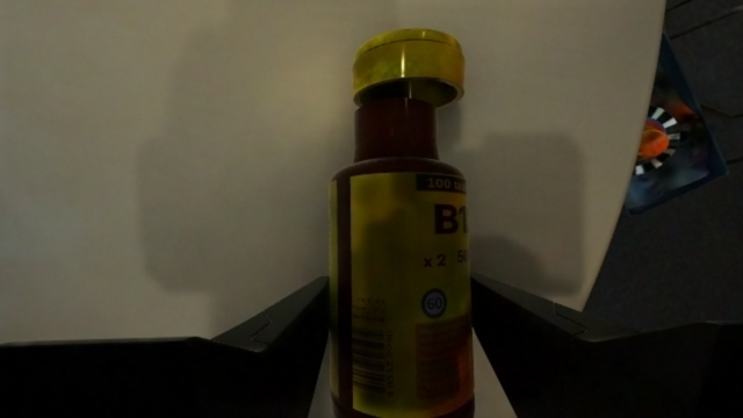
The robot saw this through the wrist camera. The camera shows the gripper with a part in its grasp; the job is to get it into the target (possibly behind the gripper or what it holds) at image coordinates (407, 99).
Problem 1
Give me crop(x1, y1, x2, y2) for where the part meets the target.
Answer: crop(210, 8, 620, 418)
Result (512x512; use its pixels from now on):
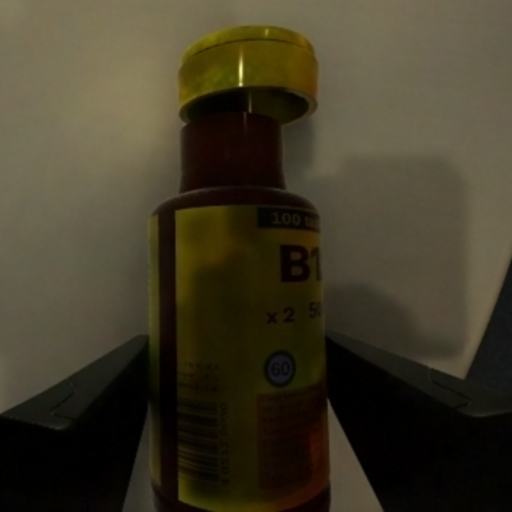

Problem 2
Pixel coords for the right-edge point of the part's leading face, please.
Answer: [282, 132]

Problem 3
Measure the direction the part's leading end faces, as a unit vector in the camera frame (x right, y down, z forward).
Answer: [-0.02, -1.00, 0.07]

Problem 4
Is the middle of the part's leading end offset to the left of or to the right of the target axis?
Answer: Left

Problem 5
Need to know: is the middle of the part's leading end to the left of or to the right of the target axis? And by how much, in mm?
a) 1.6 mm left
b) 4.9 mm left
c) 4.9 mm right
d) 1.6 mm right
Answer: b

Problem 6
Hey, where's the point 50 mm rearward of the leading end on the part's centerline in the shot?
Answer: [234, 300]

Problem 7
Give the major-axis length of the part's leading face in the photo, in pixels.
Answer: 104 px

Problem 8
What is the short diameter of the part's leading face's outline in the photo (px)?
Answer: 40 px

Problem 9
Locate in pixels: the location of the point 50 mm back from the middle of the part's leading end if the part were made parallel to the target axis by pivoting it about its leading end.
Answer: [233, 298]

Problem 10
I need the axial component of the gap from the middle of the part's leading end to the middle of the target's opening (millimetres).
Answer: 5.0 mm

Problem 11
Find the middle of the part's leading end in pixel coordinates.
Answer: [230, 135]

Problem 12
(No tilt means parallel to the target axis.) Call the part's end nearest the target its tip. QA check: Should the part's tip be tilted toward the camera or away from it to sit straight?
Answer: The tip should be tilted 7° toward the camera.

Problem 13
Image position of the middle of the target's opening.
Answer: [246, 113]

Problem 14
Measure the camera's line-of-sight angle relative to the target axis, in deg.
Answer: 72°
